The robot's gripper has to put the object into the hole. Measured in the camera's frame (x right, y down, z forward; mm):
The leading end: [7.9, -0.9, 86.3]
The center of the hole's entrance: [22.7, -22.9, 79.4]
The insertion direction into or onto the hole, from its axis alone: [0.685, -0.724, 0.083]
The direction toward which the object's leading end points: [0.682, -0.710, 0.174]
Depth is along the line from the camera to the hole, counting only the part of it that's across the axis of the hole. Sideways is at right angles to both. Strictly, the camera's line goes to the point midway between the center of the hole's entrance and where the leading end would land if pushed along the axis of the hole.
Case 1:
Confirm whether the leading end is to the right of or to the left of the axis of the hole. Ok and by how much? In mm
4 mm right
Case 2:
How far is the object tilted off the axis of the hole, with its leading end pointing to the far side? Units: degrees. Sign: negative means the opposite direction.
5
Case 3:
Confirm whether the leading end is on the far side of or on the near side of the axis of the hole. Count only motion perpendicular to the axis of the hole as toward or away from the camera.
Far side
